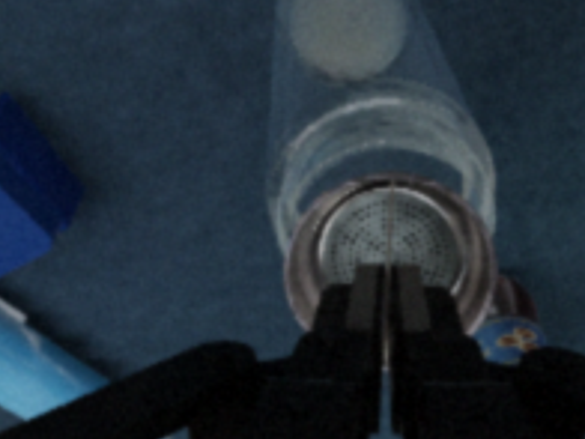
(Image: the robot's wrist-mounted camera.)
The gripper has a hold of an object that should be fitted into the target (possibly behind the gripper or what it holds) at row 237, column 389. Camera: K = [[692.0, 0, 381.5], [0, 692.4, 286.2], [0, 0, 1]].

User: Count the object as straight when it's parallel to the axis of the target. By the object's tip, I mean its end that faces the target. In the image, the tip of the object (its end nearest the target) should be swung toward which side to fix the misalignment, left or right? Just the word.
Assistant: left
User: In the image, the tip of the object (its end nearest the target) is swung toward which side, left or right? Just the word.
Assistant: right
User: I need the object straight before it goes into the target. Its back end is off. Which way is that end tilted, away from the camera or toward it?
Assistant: Toward the camera.
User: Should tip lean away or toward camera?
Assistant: toward
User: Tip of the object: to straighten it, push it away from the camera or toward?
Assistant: Toward
